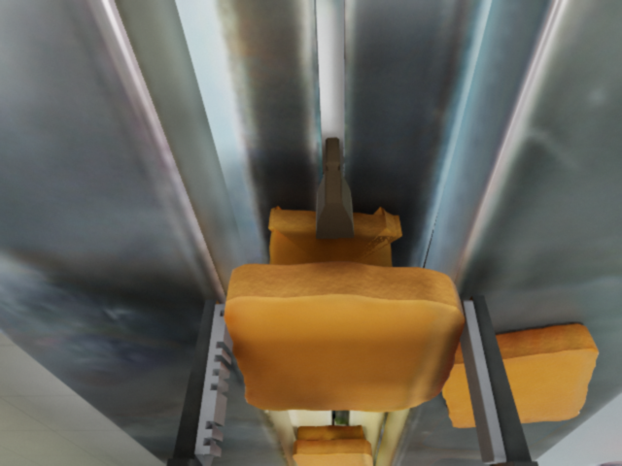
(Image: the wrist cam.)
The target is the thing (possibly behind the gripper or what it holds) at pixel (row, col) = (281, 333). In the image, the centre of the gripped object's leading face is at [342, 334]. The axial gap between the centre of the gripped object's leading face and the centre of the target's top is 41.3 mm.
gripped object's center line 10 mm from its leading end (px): [342, 359]
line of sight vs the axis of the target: 53.9°
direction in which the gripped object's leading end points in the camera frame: [0.02, -0.74, 0.67]
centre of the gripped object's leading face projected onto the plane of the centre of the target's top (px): [339, 252]
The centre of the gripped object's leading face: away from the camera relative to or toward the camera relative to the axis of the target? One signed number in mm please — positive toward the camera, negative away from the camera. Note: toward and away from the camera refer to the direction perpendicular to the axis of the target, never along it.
22.1
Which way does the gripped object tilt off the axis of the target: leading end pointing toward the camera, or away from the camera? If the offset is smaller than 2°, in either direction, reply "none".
none
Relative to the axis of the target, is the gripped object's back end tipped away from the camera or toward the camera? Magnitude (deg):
away, 0.9°
